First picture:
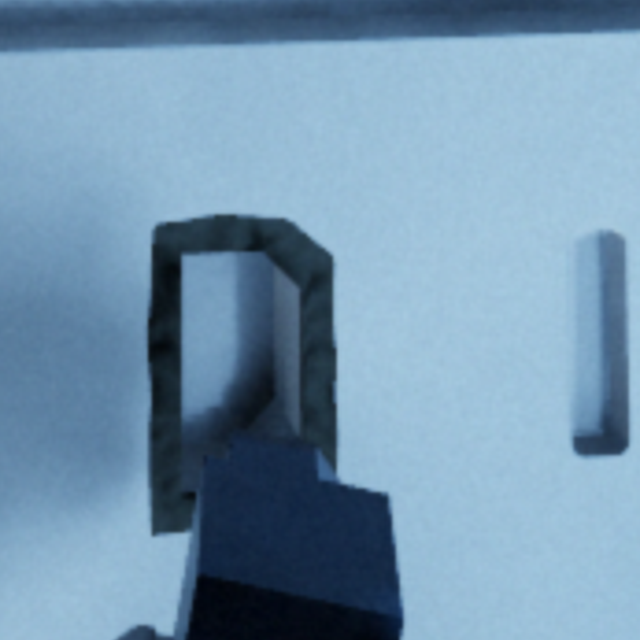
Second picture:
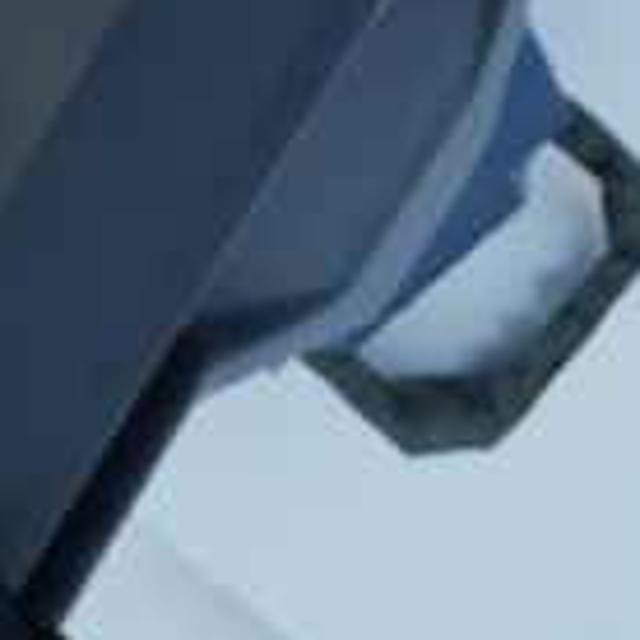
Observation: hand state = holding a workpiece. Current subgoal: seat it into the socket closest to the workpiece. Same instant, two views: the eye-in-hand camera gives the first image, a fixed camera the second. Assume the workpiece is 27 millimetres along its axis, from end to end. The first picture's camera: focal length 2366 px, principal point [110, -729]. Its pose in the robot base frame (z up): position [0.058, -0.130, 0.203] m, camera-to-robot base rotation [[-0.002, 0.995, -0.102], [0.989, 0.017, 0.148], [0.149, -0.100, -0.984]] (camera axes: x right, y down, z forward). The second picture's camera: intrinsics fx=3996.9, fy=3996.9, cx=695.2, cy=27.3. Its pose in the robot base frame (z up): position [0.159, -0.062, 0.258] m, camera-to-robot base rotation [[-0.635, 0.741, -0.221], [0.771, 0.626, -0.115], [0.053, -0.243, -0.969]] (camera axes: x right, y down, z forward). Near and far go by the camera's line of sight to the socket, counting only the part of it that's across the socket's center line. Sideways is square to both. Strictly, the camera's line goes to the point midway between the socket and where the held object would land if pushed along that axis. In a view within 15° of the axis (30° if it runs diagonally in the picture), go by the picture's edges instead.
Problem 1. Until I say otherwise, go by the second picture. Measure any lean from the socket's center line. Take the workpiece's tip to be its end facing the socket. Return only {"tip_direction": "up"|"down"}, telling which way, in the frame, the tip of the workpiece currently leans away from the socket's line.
{"tip_direction": "down"}
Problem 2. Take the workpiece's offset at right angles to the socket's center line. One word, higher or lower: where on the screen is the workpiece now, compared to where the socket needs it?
lower
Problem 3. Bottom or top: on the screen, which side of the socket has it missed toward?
bottom
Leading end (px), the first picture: [268, 563]
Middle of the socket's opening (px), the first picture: [243, 372]
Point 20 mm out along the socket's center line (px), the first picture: [302, 476]
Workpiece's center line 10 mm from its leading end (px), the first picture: [268, 636]
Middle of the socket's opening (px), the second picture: [487, 273]
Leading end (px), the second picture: [395, 228]
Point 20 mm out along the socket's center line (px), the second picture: [488, 208]
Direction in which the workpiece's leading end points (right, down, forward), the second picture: [0.13, 0.35, 0.93]
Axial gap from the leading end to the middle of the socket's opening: 22.3 mm
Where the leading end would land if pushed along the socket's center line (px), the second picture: [402, 299]
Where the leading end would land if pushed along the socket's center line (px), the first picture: [206, 436]
